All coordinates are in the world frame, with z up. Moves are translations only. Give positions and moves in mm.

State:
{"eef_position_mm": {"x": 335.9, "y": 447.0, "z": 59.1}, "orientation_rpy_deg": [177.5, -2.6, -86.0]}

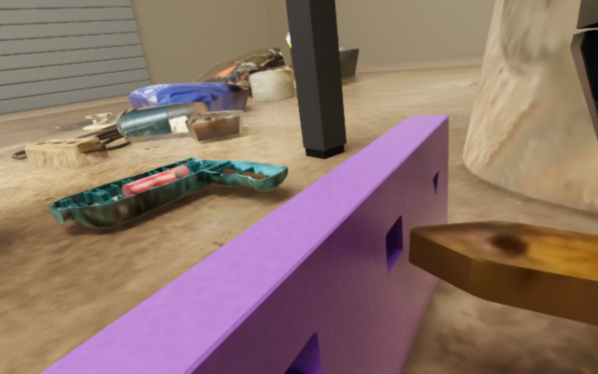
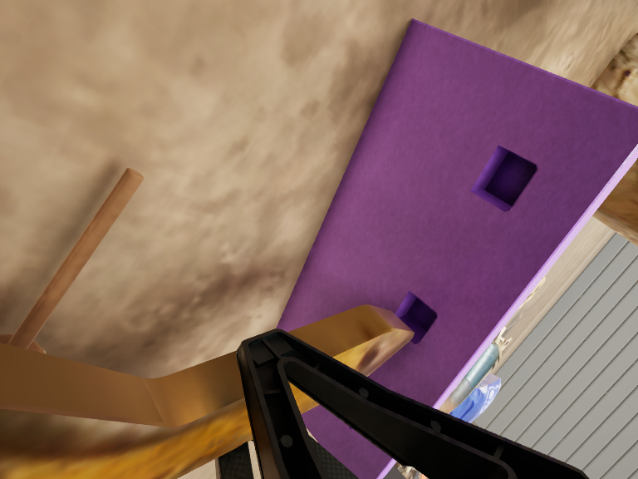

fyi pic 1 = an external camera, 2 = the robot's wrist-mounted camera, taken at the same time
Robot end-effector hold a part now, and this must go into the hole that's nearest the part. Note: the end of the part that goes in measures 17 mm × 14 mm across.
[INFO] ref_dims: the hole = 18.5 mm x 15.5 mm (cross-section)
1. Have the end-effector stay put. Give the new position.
{"x": 335.9, "y": 447.0, "z": 59.1}
